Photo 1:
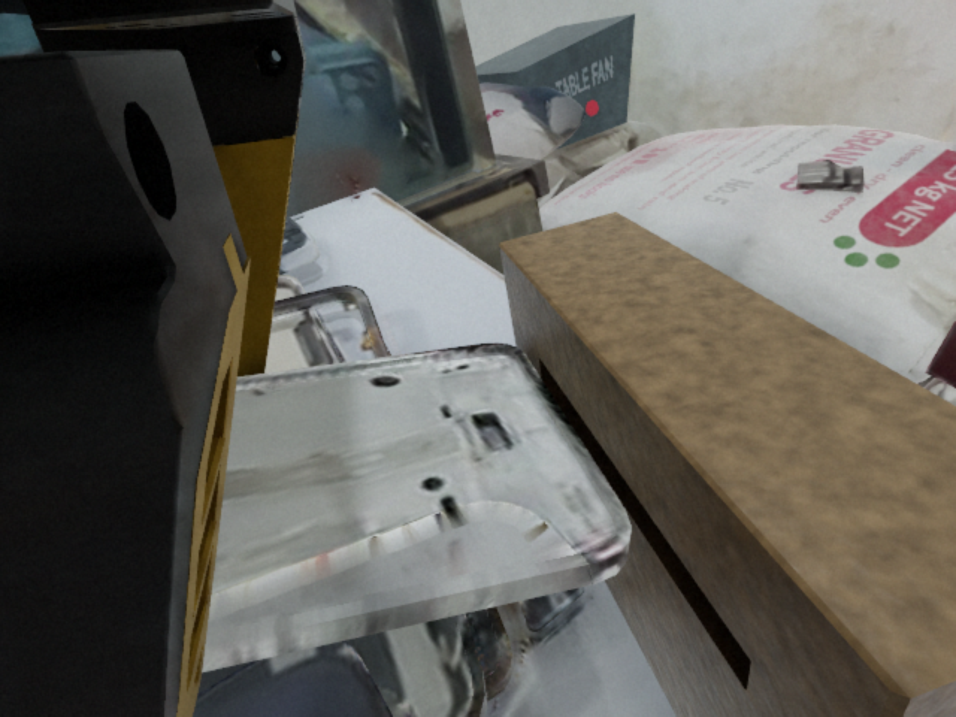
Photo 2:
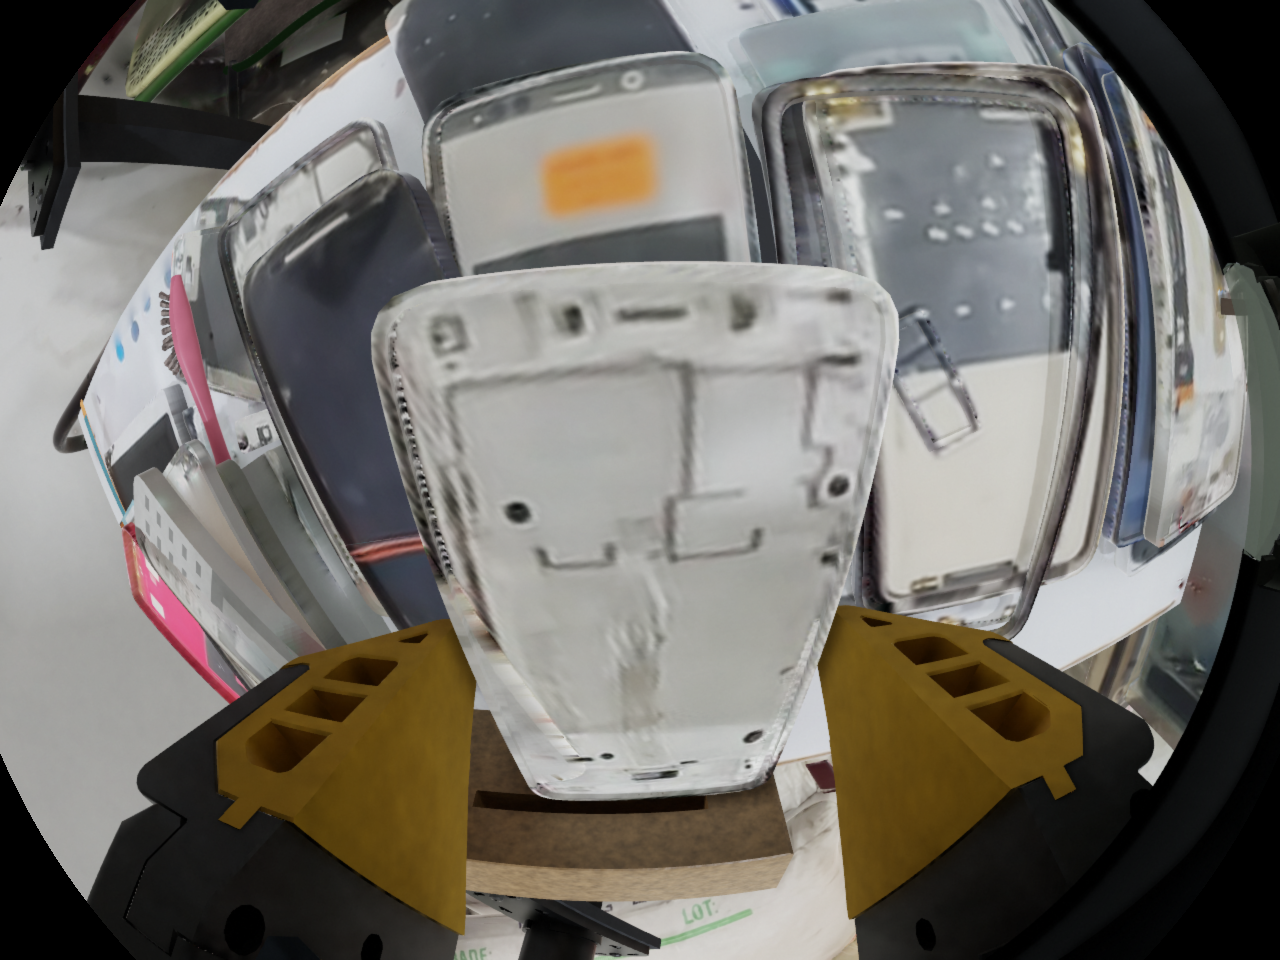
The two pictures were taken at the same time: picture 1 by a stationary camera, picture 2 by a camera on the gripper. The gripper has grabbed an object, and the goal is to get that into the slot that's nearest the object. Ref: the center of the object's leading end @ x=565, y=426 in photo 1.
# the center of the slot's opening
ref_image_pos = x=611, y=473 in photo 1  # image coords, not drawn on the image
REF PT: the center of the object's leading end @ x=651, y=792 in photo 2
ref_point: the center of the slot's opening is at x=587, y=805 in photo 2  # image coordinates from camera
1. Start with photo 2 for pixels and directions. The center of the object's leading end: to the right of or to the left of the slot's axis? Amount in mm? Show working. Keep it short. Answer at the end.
Leading end at x=651, y=792, slot at x=587, y=805
Gap along the axis ≈ 1.1 mm
Pushed straight in, it lands at x=651, y=793
Its miss has a component of 64.7 px right
Scale that way ≈ 3.23 px/mm
Offset = 64.7 / 3.23 = 20.0 mm
So: Right, 20.0 mm
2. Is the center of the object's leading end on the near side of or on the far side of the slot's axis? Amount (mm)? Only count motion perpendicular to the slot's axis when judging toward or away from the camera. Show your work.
Photo 2: leading end at x=651, y=792, slot at x=587, y=805
Photo 1: leading end at x=565, y=426, slot at x=611, y=473
Let g be the gap along the axis, d the offset away from photo 2's camera, and s the offset to the right in photo 2
s ≈ 20.1 mm
In photo 2 it looks -0.6 mm out along the axis: 0.51 g + 0.85 d - 0.11 s = -0.6
In photo 1 it looks 5.5 mm out along the axis: 0.96 g + 0.17 d + 0.21 s = 5.5
Solving: g = 1.1 mm, d = 1.2 mm
So: Far side, 1.2 mm
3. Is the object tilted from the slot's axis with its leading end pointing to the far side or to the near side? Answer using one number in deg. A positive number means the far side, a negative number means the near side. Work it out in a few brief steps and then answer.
If it were straight, the object would be seen about 31° from end-on
It's seen about 22° from end-on
Its back end leans 31 - 22 = 9° to the near side, so its leading end points to the far side
So: 9
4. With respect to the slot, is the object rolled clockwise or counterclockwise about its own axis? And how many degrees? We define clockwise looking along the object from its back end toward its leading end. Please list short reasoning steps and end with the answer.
Across its leading end, its midline runs from x=548, y=792 to x=752, y=782
Matched to the slot, that would run from x=548, y=791 to x=752, y=783
So it's rolled about 1° counterclockwise
So: Counterclockwise, 1 degree
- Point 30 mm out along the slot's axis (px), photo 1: x=445, y=526
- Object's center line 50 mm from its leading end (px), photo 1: x=317, y=468
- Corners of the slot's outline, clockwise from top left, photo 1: x=538, y=356, x=751, y=661, x=746, y=691, x=541, y=380
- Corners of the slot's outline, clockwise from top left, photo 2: x=476, y=790, x=706, y=791, x=708, y=808, x=472, y=806
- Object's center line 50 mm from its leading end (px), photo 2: x=648, y=712
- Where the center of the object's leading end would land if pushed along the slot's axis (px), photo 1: x=570, y=424
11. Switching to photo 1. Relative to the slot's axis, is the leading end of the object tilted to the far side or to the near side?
Far side
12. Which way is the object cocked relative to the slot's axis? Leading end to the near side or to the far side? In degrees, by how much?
Far side, 5 degrees
